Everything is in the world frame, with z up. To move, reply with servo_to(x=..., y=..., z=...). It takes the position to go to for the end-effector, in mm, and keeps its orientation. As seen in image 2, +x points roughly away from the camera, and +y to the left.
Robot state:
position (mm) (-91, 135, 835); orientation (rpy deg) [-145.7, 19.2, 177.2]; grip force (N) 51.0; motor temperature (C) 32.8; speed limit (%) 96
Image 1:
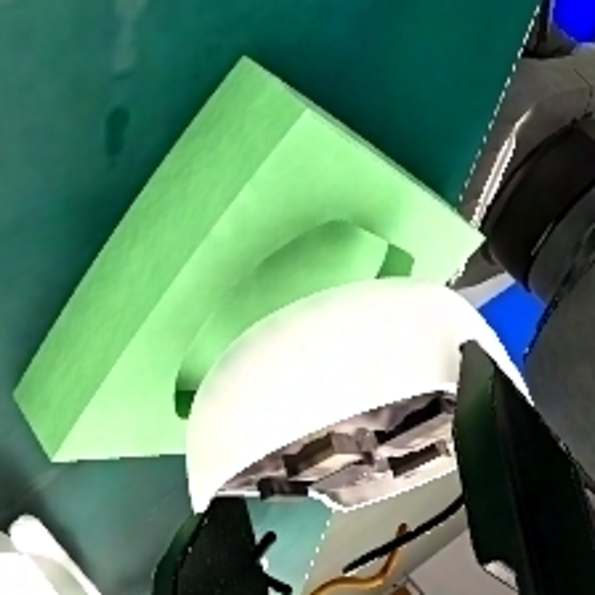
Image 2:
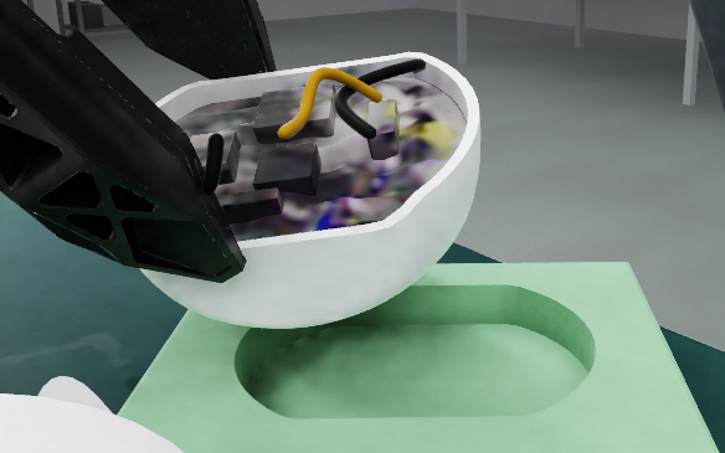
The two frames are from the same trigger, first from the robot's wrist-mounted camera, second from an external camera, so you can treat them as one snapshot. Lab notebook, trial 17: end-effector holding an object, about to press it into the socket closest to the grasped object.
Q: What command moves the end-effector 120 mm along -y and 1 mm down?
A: servo_to(x=-91, y=15, z=834)
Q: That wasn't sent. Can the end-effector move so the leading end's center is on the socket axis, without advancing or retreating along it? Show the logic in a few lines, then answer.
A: Now at (-91, 135, 835)
Move by (-13, -21, 0)
x: -91 - 13 = -104
y: 135 - 21 = 114
z: 835 + 0 = 835
So: servo_to(x=-104, y=114, z=835)
